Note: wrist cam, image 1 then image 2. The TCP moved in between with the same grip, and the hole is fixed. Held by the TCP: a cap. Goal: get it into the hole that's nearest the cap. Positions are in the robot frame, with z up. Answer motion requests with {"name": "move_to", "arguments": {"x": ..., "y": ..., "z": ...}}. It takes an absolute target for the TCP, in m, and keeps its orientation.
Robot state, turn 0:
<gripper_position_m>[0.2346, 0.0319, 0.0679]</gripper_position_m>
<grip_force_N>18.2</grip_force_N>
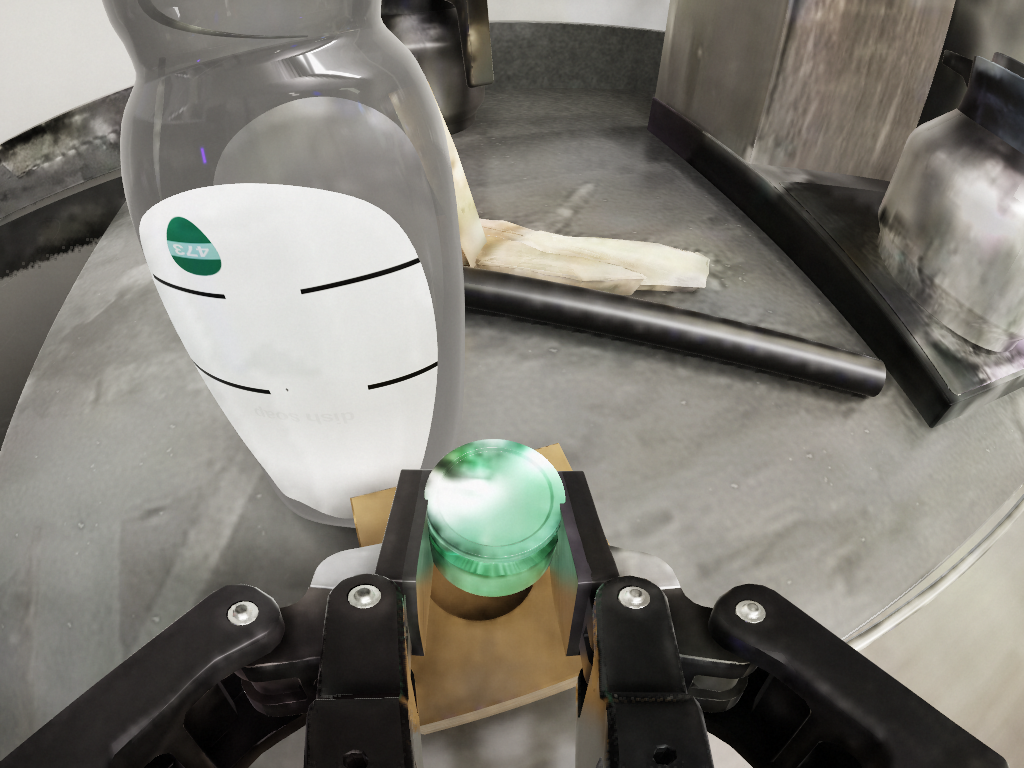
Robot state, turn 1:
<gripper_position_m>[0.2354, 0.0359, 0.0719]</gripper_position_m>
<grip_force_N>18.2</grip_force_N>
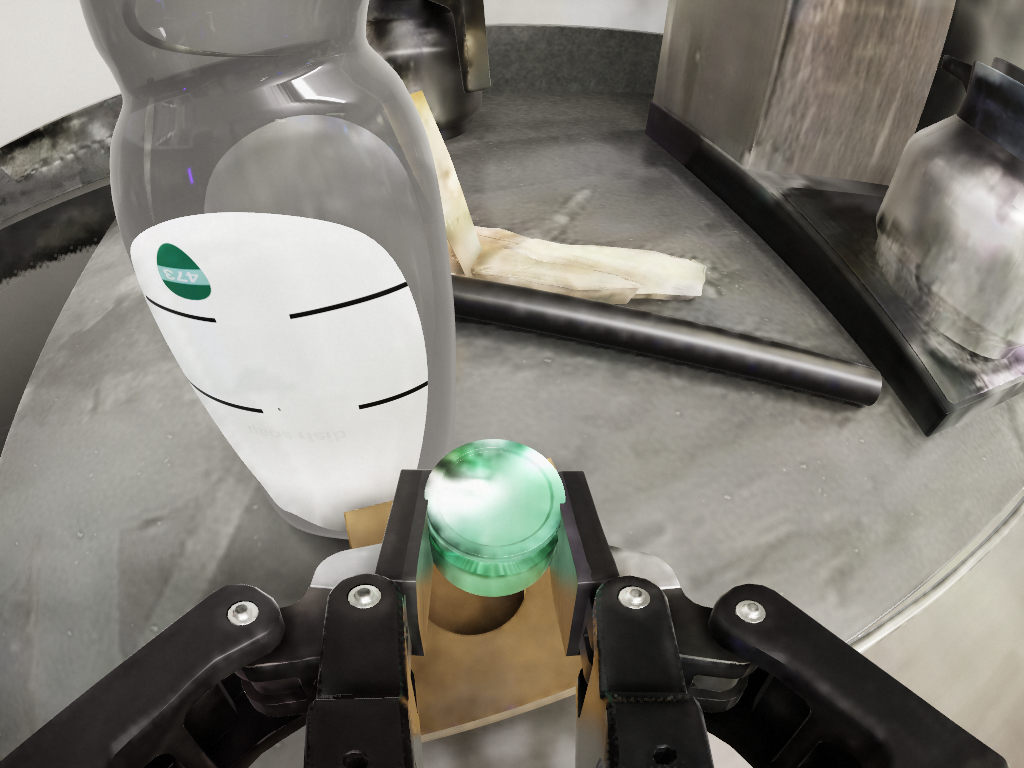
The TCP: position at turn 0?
[0.2346, 0.0319, 0.0679]
